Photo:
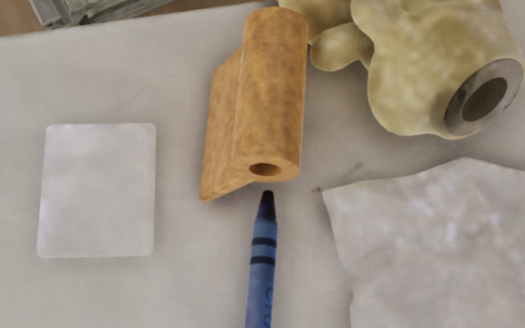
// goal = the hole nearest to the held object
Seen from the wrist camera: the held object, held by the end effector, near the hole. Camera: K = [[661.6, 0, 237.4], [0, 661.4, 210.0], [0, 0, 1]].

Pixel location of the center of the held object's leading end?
(268, 191)

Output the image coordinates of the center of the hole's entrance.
(265, 169)

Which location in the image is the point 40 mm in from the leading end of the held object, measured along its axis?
(258, 314)

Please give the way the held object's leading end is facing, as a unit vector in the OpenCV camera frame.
[0.09, -0.92, 0.39]

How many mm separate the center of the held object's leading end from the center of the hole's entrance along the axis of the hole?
4.0 mm

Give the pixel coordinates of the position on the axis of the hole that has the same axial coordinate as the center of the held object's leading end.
(264, 181)

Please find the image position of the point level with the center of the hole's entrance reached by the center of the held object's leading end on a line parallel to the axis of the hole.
(269, 180)

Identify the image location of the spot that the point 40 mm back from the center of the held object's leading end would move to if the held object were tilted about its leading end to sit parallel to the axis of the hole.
(259, 316)

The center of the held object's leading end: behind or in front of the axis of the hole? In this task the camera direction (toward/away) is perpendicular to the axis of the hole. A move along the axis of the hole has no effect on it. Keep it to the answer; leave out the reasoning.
behind

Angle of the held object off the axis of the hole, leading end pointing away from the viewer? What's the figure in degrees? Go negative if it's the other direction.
4
